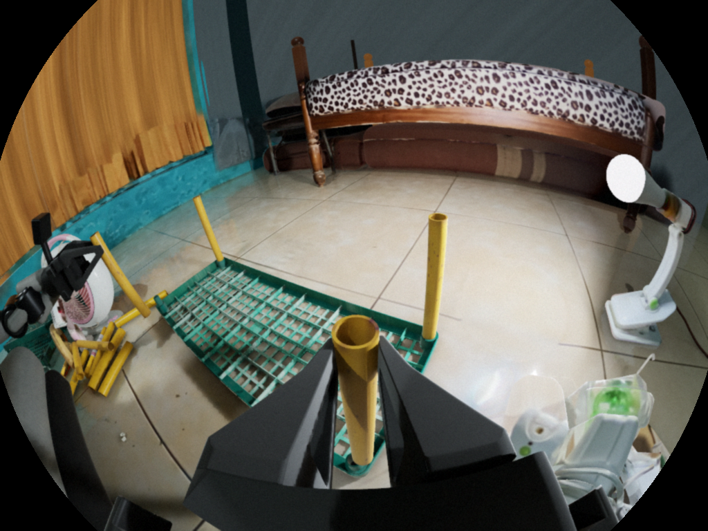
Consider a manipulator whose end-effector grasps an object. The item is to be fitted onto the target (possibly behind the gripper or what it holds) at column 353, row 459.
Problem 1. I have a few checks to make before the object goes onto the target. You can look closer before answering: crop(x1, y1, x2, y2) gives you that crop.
crop(310, 400, 410, 500)
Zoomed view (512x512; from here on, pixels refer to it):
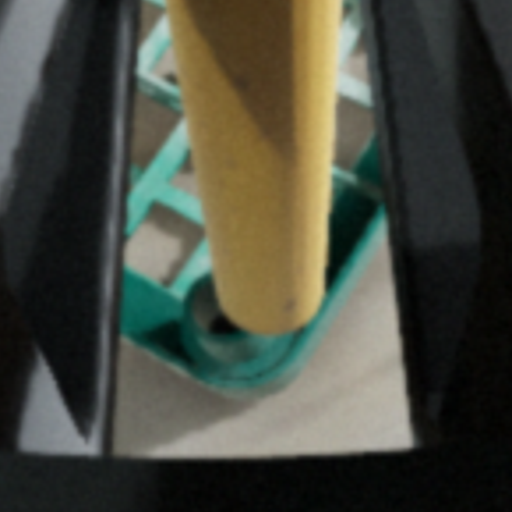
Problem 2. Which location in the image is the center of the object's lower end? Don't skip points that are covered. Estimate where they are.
[270, 288]
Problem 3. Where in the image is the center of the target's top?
[223, 306]
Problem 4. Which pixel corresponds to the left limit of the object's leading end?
[216, 289]
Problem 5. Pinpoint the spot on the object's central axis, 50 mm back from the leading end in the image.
[265, 204]
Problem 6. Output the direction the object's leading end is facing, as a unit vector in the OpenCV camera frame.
[0.04, 0.86, 0.51]
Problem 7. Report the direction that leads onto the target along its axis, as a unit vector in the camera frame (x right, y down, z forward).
[0.12, 0.82, 0.56]
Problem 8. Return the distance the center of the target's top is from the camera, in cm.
26.7 cm
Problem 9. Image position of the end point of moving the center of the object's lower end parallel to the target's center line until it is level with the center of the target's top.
[272, 293]
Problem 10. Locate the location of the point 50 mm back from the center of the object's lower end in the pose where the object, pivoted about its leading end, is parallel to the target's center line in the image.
[239, 222]
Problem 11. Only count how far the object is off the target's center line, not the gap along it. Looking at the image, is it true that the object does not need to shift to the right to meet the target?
Yes
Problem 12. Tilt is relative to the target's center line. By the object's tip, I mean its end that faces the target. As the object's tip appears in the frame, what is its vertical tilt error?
Tip tilted down
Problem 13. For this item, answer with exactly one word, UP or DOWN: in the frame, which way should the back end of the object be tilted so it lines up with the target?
DOWN
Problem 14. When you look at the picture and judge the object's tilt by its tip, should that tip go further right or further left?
The tip should go further right.
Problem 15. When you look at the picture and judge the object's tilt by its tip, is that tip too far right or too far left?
The tip is too far left.
